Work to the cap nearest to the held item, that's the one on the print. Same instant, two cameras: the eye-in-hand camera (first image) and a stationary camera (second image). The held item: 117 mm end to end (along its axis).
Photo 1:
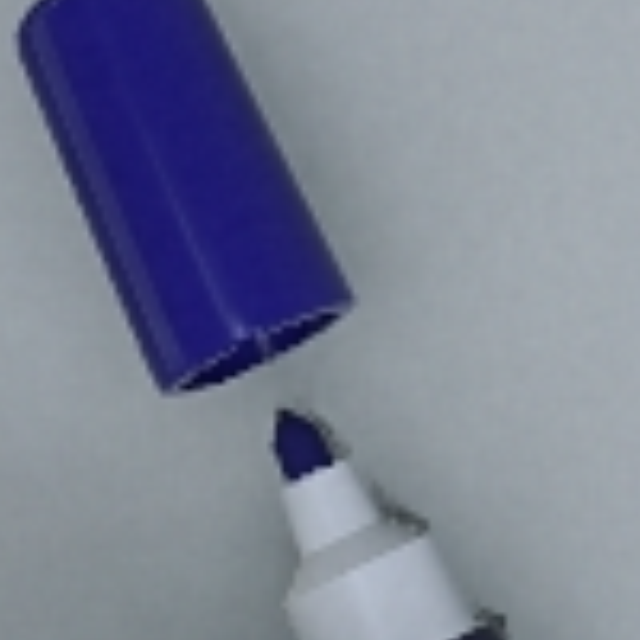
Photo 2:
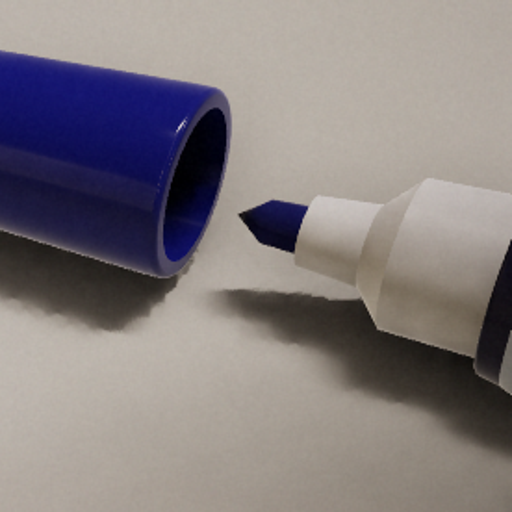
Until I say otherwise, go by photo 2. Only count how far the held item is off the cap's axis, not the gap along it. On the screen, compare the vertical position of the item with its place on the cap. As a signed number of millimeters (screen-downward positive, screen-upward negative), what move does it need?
-1.7 mm

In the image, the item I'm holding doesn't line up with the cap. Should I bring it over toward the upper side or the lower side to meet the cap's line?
upper
